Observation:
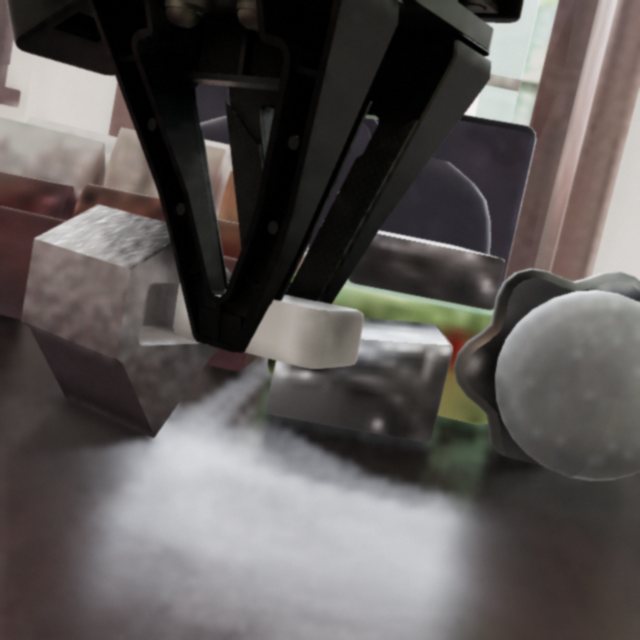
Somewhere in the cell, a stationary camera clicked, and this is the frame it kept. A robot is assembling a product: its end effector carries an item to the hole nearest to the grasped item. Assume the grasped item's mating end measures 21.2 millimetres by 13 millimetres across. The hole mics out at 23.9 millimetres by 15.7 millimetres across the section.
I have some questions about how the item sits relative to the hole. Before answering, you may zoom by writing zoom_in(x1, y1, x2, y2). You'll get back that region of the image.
zoom_in(10, 140, 340, 470)
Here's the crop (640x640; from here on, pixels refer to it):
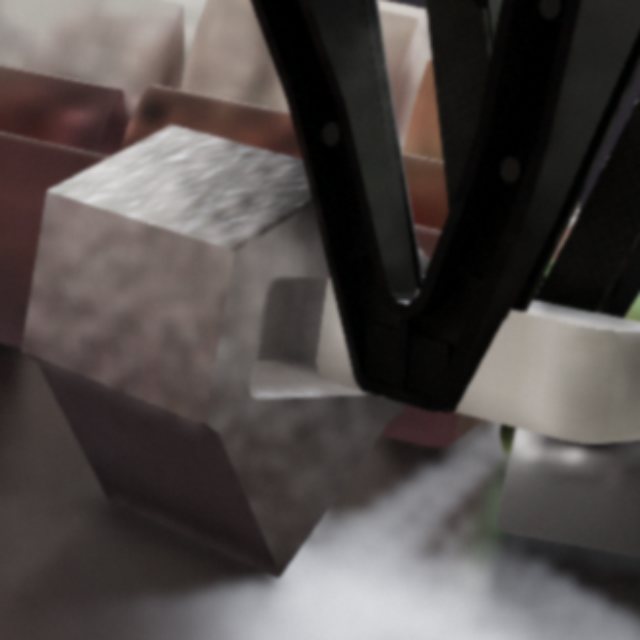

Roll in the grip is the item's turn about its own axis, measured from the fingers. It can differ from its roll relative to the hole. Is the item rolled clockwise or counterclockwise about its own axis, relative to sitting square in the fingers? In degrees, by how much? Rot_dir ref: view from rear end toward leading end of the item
1 degree clockwise

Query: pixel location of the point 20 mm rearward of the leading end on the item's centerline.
[489, 351]

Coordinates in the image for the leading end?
[364, 322]

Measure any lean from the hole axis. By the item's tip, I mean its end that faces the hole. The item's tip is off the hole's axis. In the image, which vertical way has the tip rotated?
Down

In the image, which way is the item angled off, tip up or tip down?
Tip down

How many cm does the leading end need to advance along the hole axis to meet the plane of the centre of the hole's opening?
0.6 cm

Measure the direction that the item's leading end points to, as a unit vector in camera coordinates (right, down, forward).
[-0.83, -0.18, 0.53]

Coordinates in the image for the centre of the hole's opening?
[325, 338]

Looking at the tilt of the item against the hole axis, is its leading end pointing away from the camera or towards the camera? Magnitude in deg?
0 degrees

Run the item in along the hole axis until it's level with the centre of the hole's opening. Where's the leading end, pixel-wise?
[331, 311]
